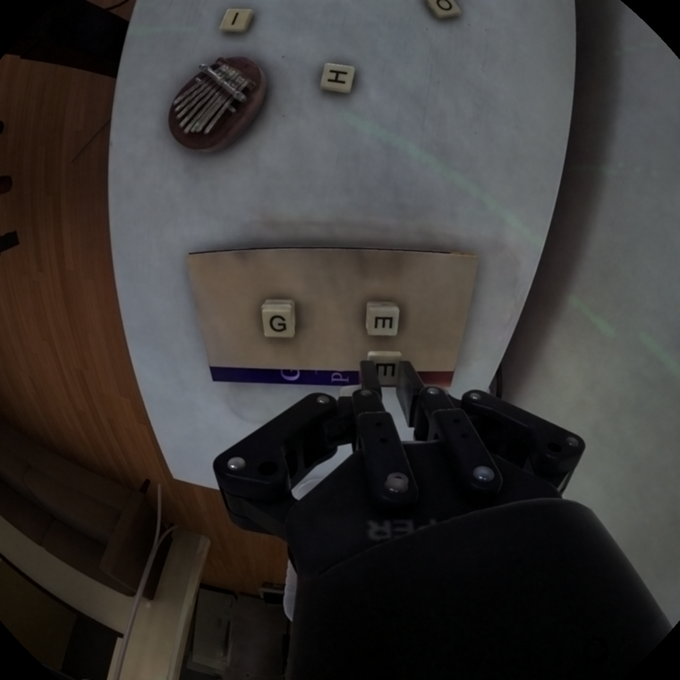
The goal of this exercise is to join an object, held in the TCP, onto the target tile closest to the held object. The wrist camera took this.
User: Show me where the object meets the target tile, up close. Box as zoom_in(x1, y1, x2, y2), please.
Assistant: zoom_in(320, 290, 440, 410)
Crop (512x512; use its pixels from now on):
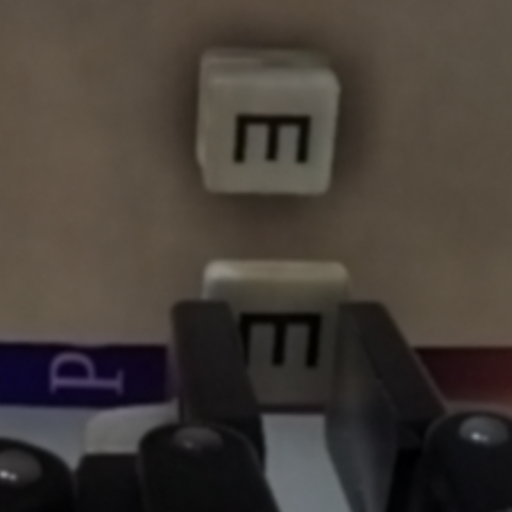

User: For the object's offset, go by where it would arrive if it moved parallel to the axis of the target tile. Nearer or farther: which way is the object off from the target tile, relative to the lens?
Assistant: Farther

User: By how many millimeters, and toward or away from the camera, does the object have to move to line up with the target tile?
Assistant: 14.0 mm toward the camera.
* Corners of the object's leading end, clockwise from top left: [204, 259], [345, 261], [333, 390], [196, 390]
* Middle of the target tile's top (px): [271, 139]
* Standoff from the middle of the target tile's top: 27.2 mm
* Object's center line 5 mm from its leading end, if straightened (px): [274, 348]
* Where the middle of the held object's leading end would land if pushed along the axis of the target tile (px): [252, 225]
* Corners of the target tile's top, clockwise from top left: [210, 77], [341, 81], [329, 197], [203, 195]
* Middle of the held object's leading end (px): [270, 326]

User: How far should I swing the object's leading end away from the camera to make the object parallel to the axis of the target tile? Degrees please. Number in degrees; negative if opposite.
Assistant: -12
